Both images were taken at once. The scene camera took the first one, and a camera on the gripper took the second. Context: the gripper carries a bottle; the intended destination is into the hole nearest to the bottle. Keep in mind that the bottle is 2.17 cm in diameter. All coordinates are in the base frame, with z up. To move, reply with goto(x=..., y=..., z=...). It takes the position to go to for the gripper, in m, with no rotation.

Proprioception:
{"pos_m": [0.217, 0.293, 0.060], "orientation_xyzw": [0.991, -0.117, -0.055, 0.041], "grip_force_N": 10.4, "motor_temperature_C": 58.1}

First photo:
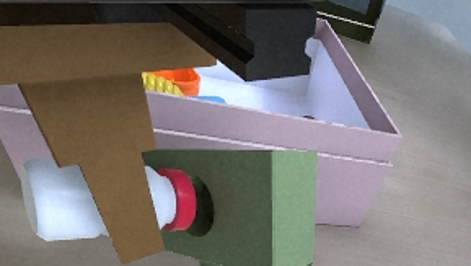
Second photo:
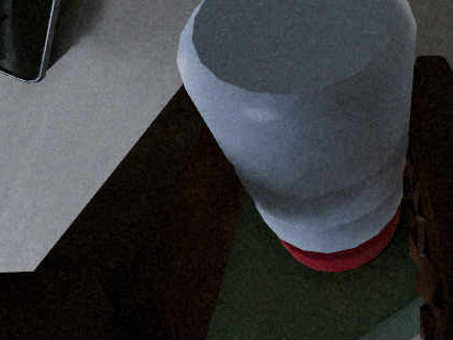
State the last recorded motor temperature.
58.1 C

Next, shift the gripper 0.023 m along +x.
goto(x=0.240, y=0.293, z=0.060)
